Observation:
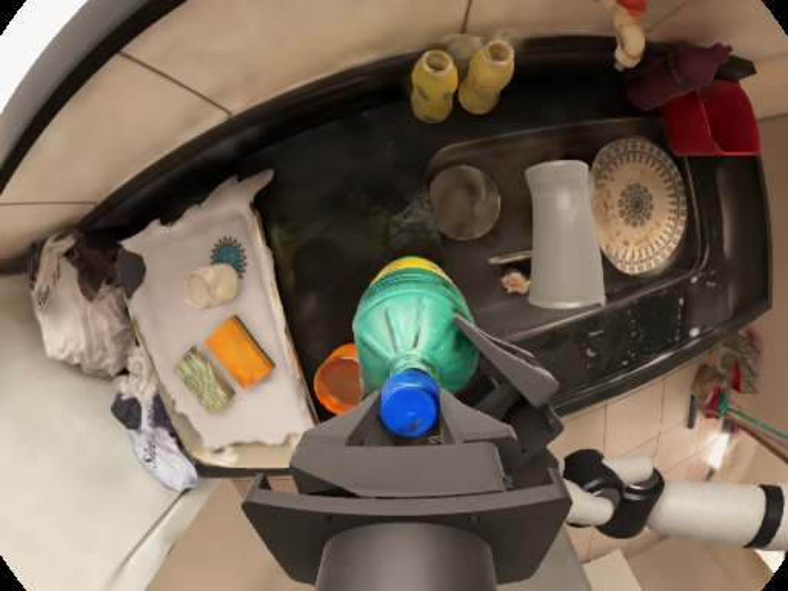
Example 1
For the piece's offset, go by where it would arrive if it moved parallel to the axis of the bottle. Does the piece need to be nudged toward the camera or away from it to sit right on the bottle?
Toward it
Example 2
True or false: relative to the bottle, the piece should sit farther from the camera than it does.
False
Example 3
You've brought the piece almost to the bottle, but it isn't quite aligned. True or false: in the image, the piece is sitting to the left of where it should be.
True
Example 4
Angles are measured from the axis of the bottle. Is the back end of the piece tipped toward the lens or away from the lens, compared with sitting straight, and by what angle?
Toward the lens, 5°
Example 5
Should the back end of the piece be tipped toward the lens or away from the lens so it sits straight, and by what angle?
Away from the lens, 5°
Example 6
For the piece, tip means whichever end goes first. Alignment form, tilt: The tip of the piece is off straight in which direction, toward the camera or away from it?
The tip is off straight by 5° away from the camera.
